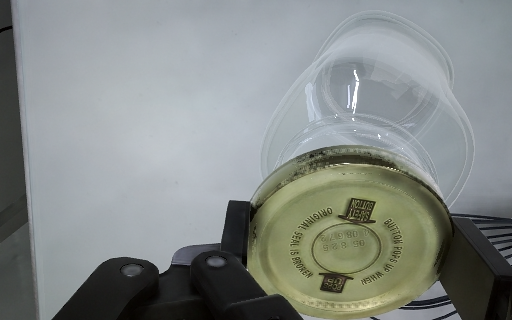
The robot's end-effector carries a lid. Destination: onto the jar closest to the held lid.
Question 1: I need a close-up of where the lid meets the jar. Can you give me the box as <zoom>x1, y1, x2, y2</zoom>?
<zoom>212, 20, 512, 320</zoom>
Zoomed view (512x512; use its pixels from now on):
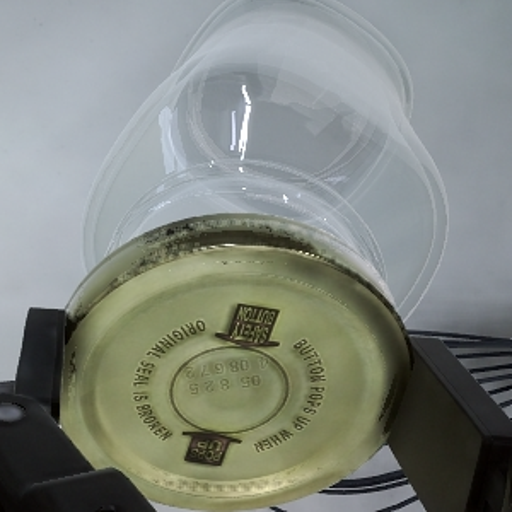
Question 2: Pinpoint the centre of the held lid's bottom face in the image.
(224, 356)
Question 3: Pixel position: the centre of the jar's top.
(233, 322)
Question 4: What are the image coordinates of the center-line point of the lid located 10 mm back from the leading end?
(230, 392)
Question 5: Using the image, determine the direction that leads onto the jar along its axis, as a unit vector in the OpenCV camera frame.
[0.27, -0.41, 0.87]
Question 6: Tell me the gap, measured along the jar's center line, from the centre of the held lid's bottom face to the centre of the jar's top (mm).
13.3
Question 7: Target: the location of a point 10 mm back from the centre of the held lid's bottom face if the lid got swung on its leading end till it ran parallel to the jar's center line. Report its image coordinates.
(217, 385)
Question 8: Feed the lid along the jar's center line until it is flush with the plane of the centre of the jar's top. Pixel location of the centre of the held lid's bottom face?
(232, 322)
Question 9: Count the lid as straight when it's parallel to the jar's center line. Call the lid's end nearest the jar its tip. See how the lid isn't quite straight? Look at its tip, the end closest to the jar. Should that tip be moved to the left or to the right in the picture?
Right
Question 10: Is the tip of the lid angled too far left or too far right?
Too far left
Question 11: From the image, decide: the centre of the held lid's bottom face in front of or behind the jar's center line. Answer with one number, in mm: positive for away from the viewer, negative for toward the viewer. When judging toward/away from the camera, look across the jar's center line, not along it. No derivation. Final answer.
0.1
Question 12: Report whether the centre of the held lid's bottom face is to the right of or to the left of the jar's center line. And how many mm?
0.2 mm left
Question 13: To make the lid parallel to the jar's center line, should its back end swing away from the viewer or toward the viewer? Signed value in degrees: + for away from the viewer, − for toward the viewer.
-7
